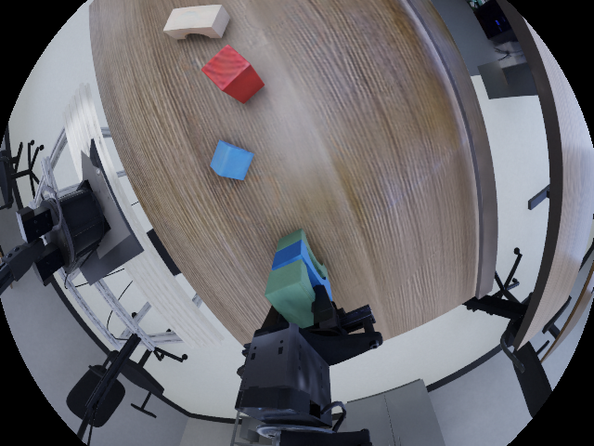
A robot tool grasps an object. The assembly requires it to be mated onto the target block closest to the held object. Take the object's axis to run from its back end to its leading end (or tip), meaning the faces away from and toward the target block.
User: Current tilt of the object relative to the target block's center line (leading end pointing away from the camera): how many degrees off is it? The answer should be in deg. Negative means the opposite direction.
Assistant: -1
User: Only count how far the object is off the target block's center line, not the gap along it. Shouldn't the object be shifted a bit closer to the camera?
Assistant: Yes
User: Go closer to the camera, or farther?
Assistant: Closer.
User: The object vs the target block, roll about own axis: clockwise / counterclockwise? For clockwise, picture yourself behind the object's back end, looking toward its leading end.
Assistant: Clockwise
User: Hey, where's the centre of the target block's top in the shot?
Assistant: [303, 286]
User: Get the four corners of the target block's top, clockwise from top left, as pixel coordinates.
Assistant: [270, 269], [301, 253], [333, 301], [305, 313]
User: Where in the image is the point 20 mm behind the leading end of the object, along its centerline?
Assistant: [302, 306]
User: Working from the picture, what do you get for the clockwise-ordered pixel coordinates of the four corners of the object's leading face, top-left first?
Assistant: [269, 271], [301, 257], [332, 306], [303, 317]
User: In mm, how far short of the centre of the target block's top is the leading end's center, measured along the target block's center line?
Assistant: 3 mm
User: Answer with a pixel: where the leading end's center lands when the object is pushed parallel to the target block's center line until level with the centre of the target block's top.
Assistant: [302, 288]
